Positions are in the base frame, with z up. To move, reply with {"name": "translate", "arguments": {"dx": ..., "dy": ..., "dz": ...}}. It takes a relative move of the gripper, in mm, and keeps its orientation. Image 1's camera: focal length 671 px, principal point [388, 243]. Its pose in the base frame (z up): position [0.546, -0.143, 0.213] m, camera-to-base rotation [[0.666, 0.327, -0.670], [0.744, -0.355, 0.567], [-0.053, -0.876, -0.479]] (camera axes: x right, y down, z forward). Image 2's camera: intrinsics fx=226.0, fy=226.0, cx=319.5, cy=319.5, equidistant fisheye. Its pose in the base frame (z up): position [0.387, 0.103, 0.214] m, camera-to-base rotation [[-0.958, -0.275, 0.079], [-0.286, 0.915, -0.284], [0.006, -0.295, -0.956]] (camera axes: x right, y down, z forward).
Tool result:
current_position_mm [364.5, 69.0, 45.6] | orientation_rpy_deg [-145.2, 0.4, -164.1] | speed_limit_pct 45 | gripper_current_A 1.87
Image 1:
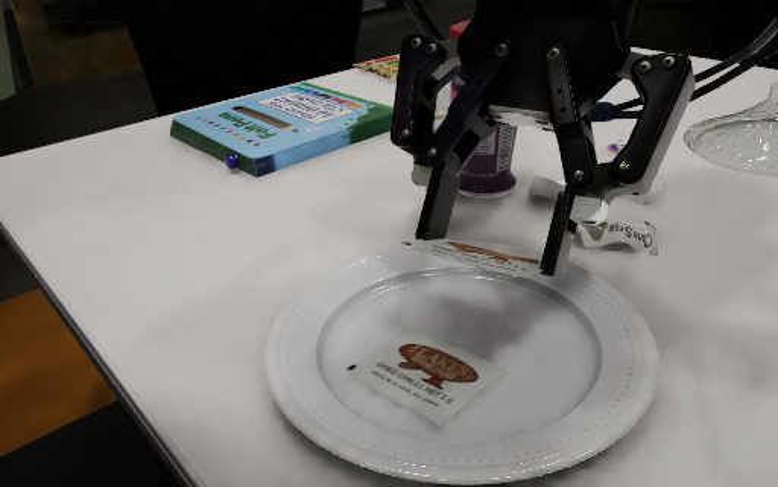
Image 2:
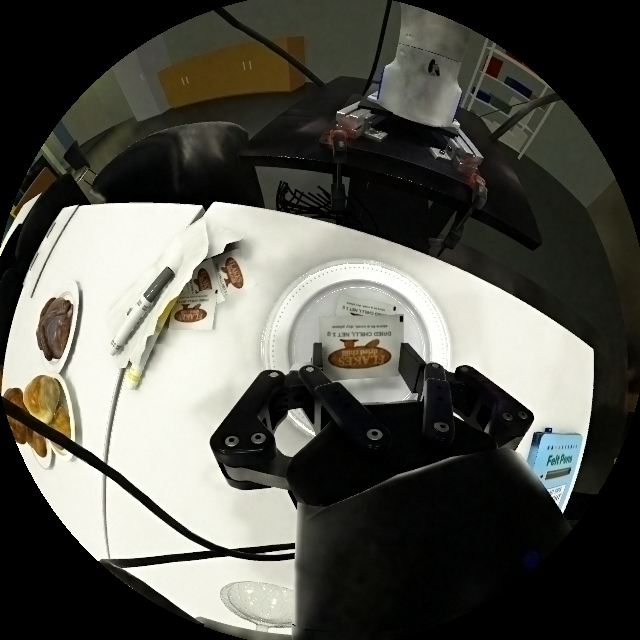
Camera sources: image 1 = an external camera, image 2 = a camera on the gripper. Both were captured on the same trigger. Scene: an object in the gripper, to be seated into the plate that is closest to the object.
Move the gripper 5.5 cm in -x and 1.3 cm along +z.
{"name": "translate", "arguments": {"dx": -55.0, "dy": 0.0, "dz": 13.0}}
